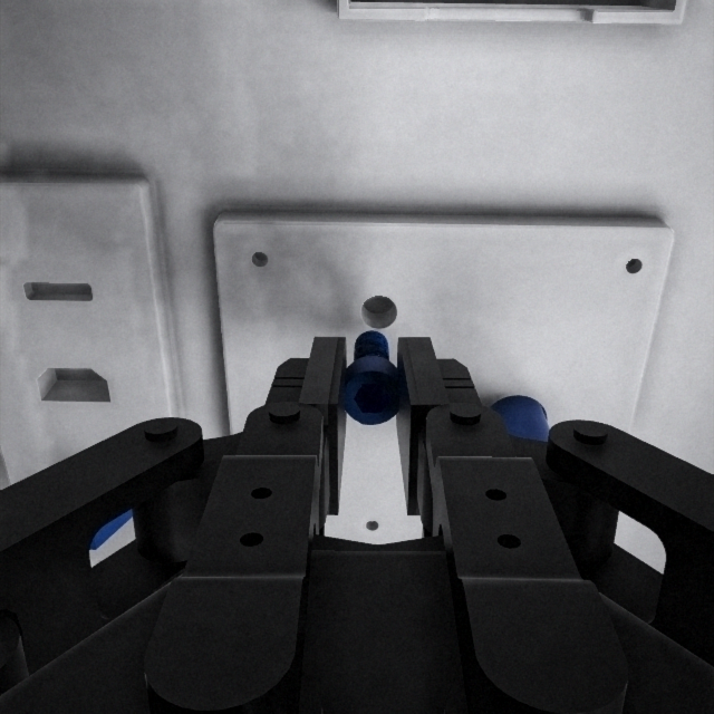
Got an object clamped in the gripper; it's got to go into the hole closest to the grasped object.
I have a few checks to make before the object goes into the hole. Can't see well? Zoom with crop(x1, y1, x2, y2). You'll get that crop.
crop(270, 240, 450, 420)
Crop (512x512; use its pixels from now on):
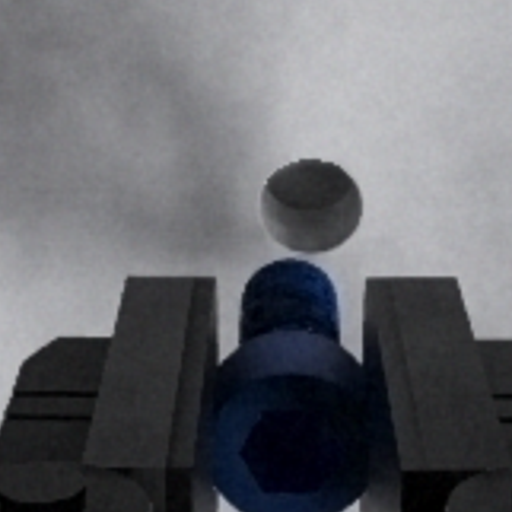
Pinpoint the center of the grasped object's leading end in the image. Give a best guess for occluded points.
(289, 302)
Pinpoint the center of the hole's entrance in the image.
(310, 207)
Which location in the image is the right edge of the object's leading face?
(338, 301)
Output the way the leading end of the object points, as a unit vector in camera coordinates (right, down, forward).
[0.01, -0.40, 0.92]
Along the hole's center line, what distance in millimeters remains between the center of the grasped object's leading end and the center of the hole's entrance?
8.6 mm
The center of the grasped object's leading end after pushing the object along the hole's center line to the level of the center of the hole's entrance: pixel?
(288, 258)
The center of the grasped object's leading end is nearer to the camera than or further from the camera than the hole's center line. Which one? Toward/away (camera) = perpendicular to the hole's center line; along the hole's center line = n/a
Further
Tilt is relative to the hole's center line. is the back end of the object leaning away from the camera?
no
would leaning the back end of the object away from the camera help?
yes
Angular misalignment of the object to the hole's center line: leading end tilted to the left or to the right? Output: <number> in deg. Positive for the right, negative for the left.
0
